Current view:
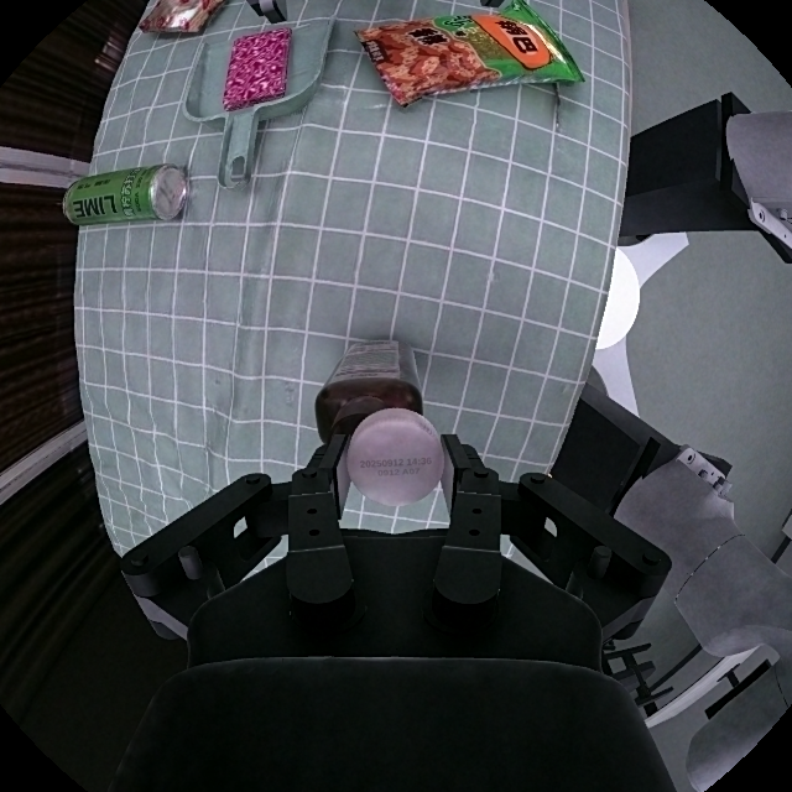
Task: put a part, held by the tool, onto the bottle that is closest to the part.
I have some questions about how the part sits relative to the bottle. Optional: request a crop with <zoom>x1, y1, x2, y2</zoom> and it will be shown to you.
<zoom>280, 300, 540, 560</zoom>
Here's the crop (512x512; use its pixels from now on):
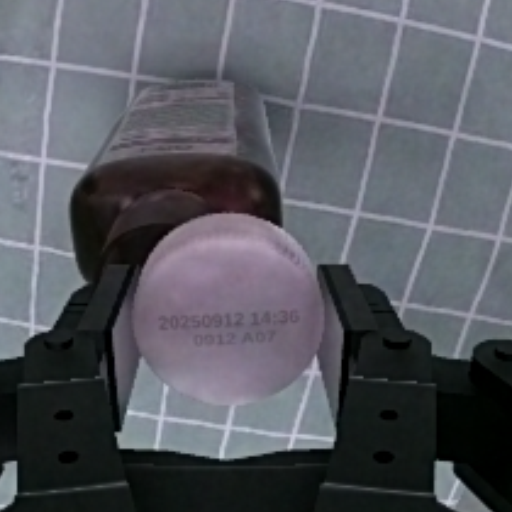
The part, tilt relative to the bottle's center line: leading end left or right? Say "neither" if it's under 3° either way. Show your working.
Leading end at (228, 298)
10 mm back along its center line: (228, 316)
If it were straight, that would be at (228, 320)
The difference has a component of 0.4 px left
At about 4.61 px/mm, that's 0.4 / 4.61 = 0.1 mm
Its back end leans asin(0.1 / 10) = 1° that way, so its leading end points right
So: neither
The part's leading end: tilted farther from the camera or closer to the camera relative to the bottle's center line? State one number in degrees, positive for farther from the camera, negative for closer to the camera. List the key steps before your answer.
If it were straight, the part would be seen about 29° from end-on
It's seen about 23° from end-on
Its back end leans 29 - 23 = 6° closer to the camera, so its leading end points farther from the camera
So: 6
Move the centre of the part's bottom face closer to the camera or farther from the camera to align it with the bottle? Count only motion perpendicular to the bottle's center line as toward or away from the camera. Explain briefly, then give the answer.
Leading end at (228, 298), bottle at (163, 288)
Gap along the axis ≈ 7.4 mm
Pushed straight on, it lands at (228, 283)
Its miss has a component of 11.8 px closer to the camera
Scale that way ≈ 3.64 px/mm
Offset = 11.8 / 3.64 = 3.2 mm
So: Farther
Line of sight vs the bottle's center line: 29°
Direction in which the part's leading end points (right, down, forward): [0.00, -0.24, 0.97]
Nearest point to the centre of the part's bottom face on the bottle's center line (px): (160, 303)
